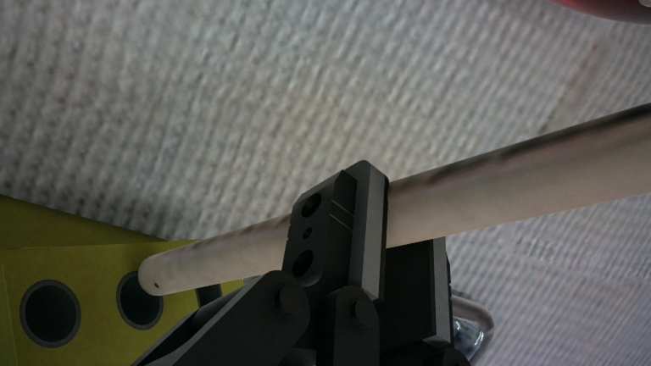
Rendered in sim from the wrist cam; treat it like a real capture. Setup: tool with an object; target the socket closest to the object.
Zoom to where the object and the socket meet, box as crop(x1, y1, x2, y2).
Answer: crop(110, 160, 290, 340)
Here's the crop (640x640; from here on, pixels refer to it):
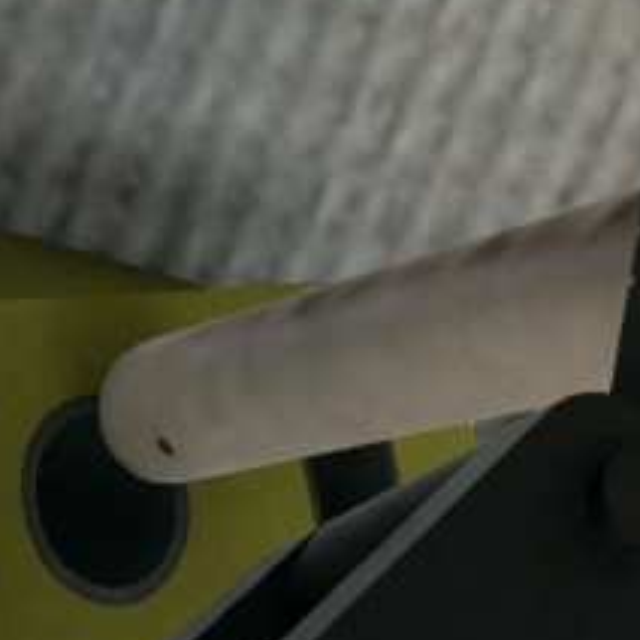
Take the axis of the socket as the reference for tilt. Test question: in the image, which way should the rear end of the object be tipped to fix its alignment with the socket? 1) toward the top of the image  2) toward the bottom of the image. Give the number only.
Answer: 1
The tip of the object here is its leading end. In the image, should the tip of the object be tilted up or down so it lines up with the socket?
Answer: down
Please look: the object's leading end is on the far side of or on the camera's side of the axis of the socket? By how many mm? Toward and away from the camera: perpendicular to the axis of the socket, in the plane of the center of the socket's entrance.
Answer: 6.4 mm to the far side
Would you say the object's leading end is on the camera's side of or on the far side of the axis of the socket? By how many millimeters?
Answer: 6.4 mm to the far side
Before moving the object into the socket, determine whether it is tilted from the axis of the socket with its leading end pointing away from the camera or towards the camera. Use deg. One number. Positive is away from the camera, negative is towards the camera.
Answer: 16.4
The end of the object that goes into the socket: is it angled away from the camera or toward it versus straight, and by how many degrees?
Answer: Away from the camera, 16.4°
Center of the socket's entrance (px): (107, 499)
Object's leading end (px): (158, 413)
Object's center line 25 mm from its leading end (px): (276, 382)
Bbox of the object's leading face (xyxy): [93, 344, 220, 482]
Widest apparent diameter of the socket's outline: 179 px
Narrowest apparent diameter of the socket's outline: 137 px
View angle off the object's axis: 27.8°
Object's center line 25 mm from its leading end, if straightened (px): (326, 353)
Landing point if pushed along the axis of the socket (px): (131, 422)
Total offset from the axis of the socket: 9.4 mm
